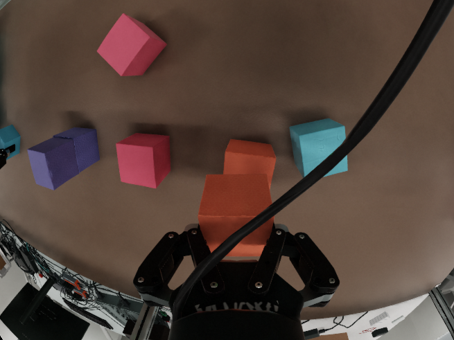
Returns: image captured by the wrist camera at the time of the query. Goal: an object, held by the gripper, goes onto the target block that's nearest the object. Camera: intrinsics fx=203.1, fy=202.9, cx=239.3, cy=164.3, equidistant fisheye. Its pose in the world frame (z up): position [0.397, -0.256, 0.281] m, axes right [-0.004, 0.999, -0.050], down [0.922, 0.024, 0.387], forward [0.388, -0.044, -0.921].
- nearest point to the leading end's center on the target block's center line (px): (247, 192)
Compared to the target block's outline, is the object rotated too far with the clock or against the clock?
against
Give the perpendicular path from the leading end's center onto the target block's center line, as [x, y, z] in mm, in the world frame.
[-4.4, 10.9, 0.0]
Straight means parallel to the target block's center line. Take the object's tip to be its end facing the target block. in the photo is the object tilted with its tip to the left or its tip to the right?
left
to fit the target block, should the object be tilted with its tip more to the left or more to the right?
right
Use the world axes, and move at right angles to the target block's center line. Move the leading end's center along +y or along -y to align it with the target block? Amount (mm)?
10.9 mm +y
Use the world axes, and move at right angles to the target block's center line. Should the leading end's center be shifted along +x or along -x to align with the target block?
-x
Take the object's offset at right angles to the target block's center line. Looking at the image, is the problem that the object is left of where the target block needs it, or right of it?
It's left of it.
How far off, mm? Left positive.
10.6 mm
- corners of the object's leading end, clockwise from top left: (205, 173), (267, 173), (263, 214), (210, 214)
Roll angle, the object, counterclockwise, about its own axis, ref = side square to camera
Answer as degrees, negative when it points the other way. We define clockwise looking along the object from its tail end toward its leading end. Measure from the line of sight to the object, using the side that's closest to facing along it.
0.4
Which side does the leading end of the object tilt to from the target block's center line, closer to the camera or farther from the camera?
closer
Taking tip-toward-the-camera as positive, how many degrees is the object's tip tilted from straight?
9.8 degrees
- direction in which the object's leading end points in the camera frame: [-0.01, -0.54, 0.84]
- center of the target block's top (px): (247, 179)
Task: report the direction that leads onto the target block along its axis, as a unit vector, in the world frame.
[0.00, 0.00, -1.00]
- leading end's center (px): (236, 196)
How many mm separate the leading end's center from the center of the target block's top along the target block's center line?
Unclear at this size: about 26 to 52 mm. A closer look would settle it.
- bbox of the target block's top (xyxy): [221, 151, 276, 203]
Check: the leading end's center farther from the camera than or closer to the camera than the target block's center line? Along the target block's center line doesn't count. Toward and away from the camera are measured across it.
farther
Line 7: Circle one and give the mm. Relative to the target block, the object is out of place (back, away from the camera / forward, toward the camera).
Back, away from the camera, 5.0 mm
